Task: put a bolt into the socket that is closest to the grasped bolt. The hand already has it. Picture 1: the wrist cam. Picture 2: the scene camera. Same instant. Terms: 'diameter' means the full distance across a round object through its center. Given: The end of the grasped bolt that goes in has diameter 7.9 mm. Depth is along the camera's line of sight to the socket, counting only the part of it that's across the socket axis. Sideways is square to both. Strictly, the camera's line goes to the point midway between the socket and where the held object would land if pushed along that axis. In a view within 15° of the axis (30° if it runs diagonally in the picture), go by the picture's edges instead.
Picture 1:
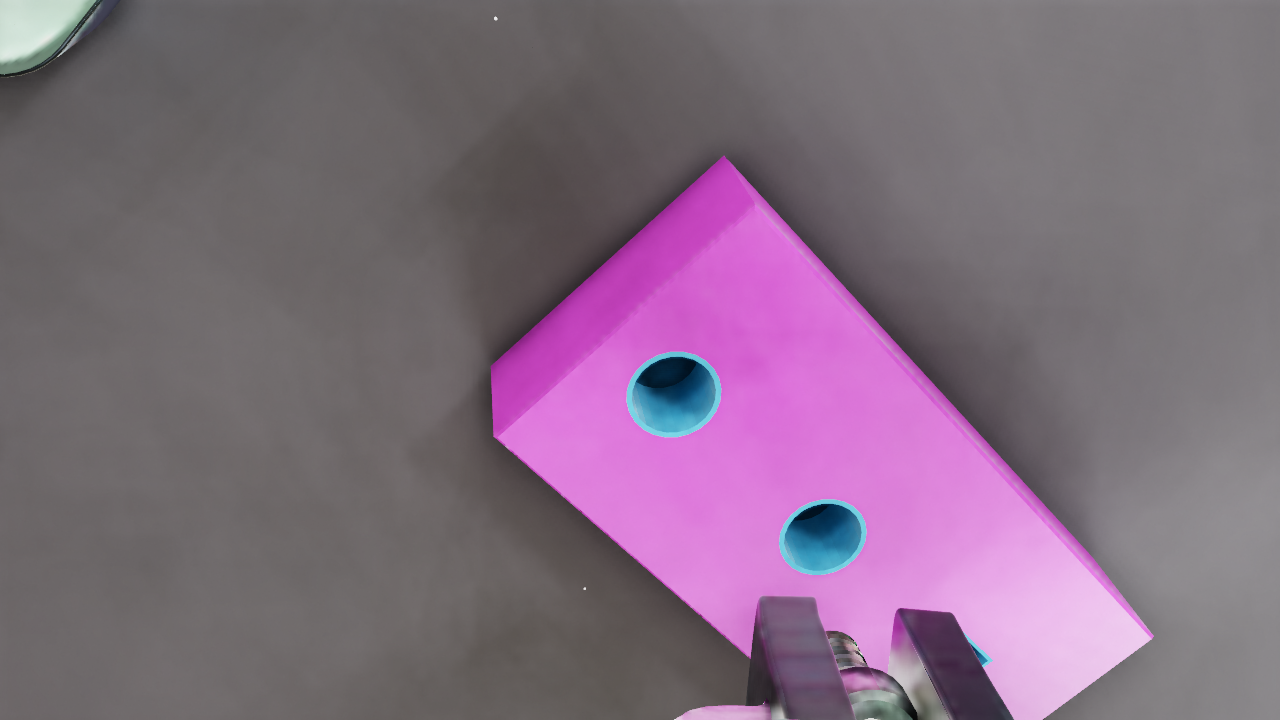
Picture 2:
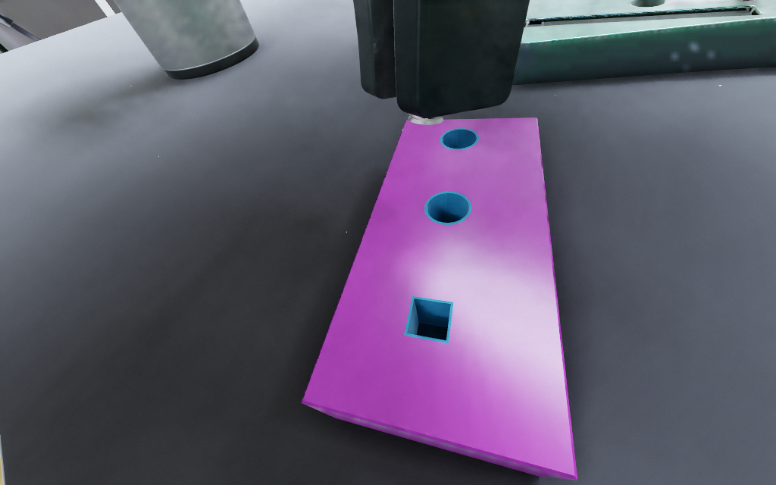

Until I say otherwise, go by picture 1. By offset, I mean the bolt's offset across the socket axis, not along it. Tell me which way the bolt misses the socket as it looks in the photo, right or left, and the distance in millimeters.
Left, 5.6 millimeters
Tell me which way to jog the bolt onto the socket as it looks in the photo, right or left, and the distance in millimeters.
Right, 5.6 millimeters
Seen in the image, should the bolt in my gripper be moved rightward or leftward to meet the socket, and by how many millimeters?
Rightward, 5.6 mm
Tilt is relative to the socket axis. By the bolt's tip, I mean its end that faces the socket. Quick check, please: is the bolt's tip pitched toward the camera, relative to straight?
No
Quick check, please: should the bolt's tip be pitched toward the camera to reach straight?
Yes
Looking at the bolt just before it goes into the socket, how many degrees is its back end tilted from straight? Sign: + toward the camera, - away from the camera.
+14°
